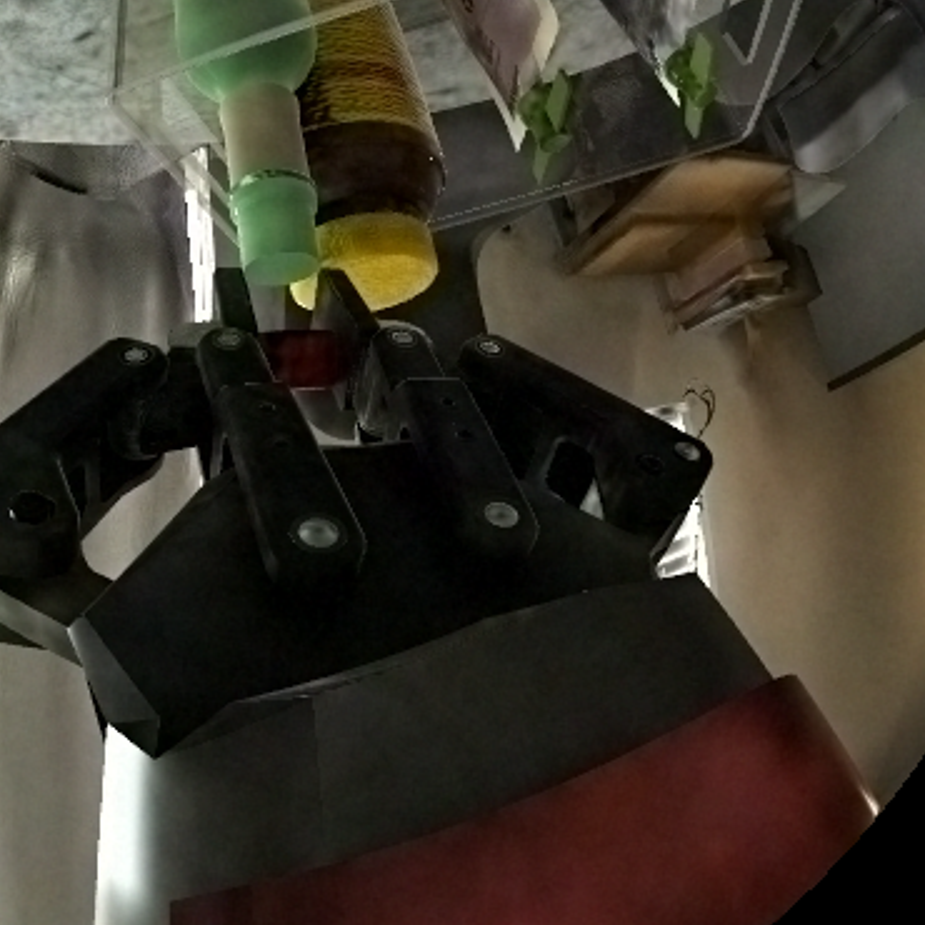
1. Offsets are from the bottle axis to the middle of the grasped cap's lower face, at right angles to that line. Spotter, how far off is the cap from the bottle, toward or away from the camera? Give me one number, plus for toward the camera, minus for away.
+12.6 mm
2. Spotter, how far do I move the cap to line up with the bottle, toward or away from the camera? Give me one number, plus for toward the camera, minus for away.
-12.6 mm
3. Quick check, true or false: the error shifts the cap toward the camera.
True
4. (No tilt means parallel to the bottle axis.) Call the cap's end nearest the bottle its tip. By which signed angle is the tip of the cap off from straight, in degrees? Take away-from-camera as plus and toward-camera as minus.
-14°
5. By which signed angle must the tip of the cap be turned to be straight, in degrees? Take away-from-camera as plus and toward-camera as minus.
+14°
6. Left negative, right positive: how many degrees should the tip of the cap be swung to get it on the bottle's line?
-4°
